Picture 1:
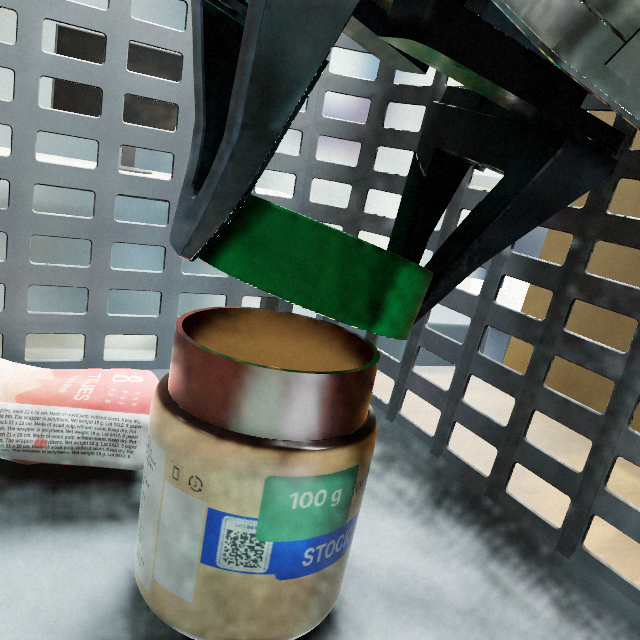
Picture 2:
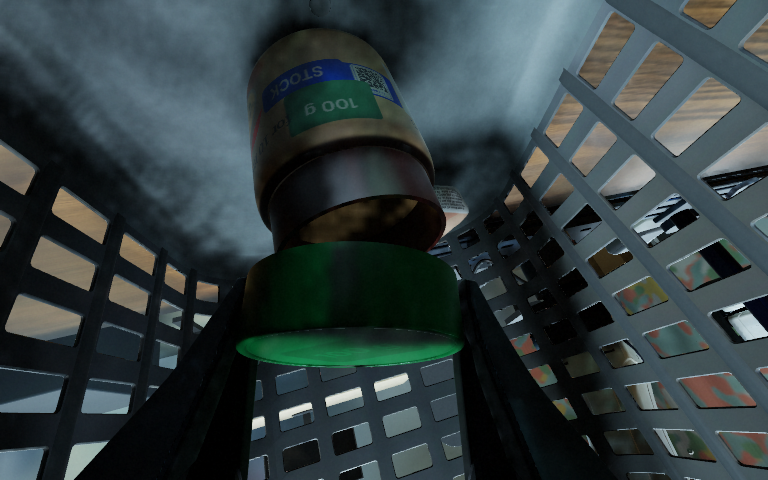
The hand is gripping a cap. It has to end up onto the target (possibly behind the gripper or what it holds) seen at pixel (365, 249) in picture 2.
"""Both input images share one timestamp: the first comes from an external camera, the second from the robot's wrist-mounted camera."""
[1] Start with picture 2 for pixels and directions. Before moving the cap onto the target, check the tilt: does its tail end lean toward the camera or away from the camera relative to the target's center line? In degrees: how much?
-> toward, 1°

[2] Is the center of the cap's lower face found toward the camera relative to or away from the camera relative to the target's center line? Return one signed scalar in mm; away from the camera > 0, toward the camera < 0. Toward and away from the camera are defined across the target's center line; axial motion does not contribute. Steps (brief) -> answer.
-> Picture 2: leading end at (354, 289), target at (365, 249)
Picture 1: leading end at (301, 294), target at (279, 335)
Let g be the gap along the axis, d the offset away from picture 2's camera, and s the offset to the right in picture 2
s ≈ -6.8 mm
In picture 2 it looks 11.8 mm out along the axis: 0.89 g + 0.45 d + 0.02 s = 11.8
In picture 1 it looks 4.2 mm across the axis (right is positive): -0.52 d - 0.85 s = 4.2
Solving: g = 11.9 mm, d = 3.0 mm
Final answer: 3.0

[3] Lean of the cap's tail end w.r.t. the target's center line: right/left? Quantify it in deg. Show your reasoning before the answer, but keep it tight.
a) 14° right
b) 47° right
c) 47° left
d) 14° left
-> Leading end at (354, 289)
20 mm back along its center line: (353, 351)
If it were straight, that would be at (369, 349)
The difference has a component of 16.0 px left
At about 3.32 px/mm, that's 16.0 / 3.32 = 4.8 mm
Its tail end leans asin(4.8 / 20) = 14° that way, so its leading end points right
Final answer: d
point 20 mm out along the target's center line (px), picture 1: (291, 268)
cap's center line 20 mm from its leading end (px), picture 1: (327, 230)
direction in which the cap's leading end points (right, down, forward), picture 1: [-0.38, 0.92, 0.11]
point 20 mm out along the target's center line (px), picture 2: (380, 303)
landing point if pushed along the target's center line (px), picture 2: (347, 258)
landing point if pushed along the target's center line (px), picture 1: (294, 332)
